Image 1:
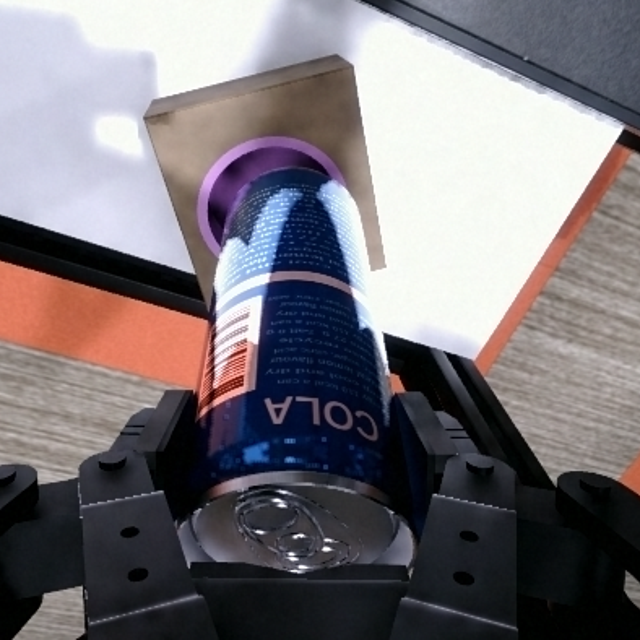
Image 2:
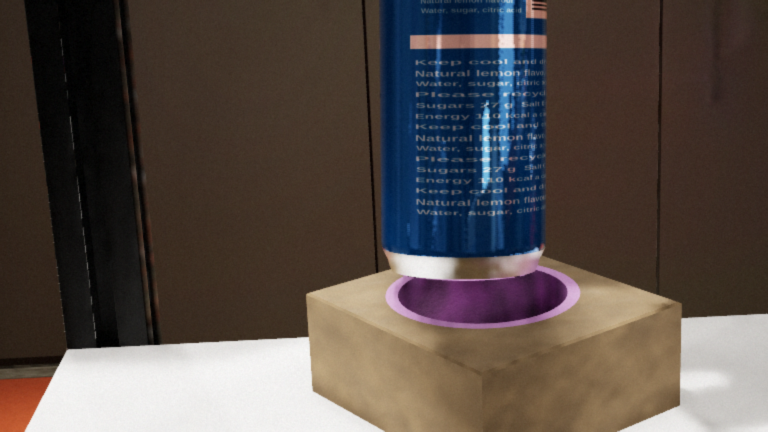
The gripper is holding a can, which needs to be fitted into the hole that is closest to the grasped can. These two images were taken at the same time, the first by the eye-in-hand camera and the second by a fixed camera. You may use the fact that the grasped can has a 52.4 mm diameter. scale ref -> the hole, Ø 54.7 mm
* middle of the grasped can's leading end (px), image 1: [292, 218]
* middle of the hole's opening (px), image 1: [274, 211]
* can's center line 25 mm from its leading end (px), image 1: [293, 254]
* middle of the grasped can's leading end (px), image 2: [463, 270]
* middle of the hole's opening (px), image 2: [482, 292]
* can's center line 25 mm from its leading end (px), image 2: [463, 192]
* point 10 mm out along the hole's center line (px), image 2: [481, 263]
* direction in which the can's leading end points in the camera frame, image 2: [0.01, 0.99, 0.10]
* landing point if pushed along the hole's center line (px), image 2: [464, 296]
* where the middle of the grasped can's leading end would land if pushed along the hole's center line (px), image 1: [290, 209]

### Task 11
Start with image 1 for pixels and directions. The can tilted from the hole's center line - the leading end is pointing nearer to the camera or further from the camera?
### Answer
nearer

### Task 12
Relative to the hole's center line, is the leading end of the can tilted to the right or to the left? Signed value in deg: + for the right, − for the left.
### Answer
+8

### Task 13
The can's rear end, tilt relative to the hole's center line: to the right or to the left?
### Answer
left

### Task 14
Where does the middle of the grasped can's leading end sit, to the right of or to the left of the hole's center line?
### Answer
right

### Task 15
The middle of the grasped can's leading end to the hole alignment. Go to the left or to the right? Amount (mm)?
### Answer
6.7 mm left

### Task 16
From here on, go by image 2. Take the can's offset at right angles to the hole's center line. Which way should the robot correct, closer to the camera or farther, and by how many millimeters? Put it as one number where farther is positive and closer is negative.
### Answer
+3.5 mm

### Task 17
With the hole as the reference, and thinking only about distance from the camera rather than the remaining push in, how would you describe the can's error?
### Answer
Closer to the camera than the target

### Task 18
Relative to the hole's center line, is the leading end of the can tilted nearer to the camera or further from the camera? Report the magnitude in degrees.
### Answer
11° nearer

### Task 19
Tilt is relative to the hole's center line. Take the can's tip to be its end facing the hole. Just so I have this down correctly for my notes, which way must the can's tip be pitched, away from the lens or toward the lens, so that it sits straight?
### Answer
Away
